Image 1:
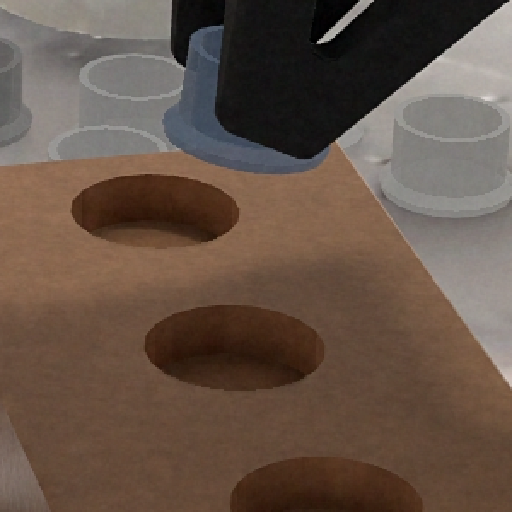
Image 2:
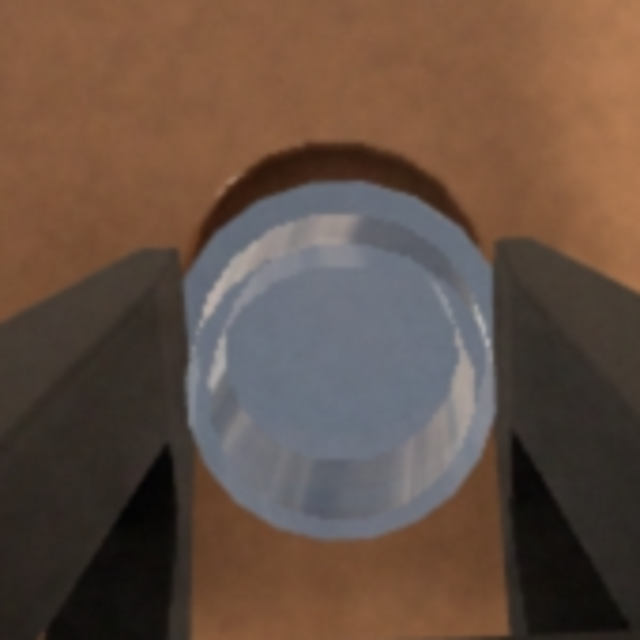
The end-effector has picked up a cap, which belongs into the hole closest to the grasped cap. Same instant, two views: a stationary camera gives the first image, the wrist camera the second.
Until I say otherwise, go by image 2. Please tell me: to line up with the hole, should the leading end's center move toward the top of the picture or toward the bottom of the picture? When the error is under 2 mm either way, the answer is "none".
none
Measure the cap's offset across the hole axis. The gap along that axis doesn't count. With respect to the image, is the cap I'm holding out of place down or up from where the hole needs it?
down
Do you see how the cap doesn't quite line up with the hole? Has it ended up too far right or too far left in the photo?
It's ended up too far right.
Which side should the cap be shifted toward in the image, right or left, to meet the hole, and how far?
Left, 1.6 mm
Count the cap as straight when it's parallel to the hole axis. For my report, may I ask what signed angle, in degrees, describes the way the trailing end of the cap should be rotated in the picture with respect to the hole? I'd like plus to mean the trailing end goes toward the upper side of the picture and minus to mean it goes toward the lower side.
+8°
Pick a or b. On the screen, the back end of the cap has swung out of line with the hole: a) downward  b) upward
a
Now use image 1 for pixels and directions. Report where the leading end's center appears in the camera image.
(245, 141)
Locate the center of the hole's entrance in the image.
(234, 347)
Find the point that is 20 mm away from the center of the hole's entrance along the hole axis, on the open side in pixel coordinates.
(240, 216)
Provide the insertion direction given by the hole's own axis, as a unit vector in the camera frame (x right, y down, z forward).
[-0.04, 0.87, 0.49]
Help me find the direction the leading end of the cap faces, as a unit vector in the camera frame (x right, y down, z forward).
[-0.17, 0.89, 0.42]
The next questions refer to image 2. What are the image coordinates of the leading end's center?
(342, 343)
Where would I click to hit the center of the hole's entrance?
(335, 295)
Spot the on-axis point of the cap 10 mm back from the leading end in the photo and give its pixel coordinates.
(342, 381)
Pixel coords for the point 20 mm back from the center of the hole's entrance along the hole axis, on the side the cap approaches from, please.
(325, 318)
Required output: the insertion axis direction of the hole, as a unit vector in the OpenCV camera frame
[-0.08, -0.11, 0.99]
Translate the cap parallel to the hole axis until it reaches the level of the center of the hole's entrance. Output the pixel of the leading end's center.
(354, 304)
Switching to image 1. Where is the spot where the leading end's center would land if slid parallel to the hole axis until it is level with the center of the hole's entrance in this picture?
(236, 341)
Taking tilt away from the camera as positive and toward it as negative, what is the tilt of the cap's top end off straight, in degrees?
+4°
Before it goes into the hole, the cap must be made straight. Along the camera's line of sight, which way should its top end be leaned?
Toward the camera
